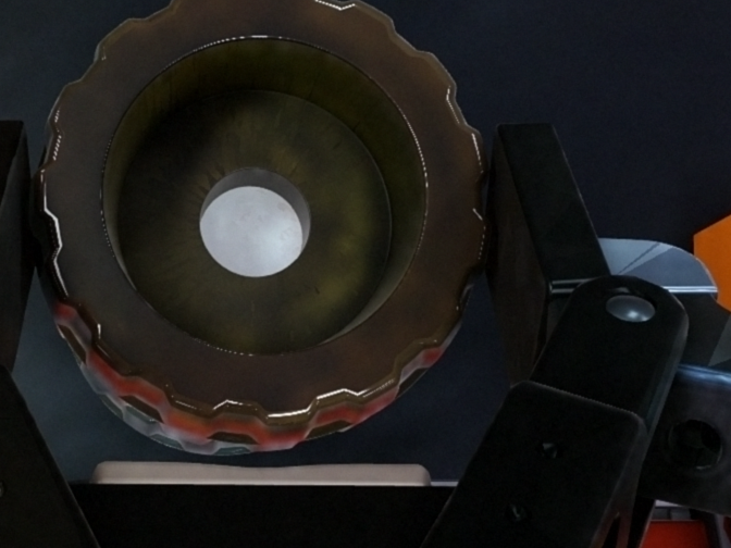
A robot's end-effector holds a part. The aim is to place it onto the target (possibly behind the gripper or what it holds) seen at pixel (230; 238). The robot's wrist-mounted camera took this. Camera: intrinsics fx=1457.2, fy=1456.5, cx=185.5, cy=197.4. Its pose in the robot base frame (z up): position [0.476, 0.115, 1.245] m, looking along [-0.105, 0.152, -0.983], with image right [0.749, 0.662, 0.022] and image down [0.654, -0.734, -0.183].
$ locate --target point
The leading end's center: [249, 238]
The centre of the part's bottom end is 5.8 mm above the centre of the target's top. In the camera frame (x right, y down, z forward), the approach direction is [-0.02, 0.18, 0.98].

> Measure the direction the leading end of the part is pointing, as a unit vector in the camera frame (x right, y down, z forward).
[-0.01, 0.21, 0.98]

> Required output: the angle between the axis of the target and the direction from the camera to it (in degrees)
9

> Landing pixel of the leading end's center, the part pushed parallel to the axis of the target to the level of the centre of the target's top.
[247, 244]

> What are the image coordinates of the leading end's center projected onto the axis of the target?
[233, 232]

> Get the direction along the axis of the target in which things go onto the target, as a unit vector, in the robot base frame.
[0.00, 0.00, -1.00]

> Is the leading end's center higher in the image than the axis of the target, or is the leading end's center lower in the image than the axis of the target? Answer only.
lower

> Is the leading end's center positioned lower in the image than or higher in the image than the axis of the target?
lower

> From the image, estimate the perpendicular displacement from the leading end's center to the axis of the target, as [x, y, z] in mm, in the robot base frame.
[-2.4, -1.0, 0.0]

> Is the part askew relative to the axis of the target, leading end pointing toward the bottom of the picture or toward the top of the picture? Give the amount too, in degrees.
2° down

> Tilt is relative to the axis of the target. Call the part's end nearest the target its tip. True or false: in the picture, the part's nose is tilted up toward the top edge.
False

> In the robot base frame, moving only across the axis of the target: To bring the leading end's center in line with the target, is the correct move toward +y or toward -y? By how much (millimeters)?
1 mm -y
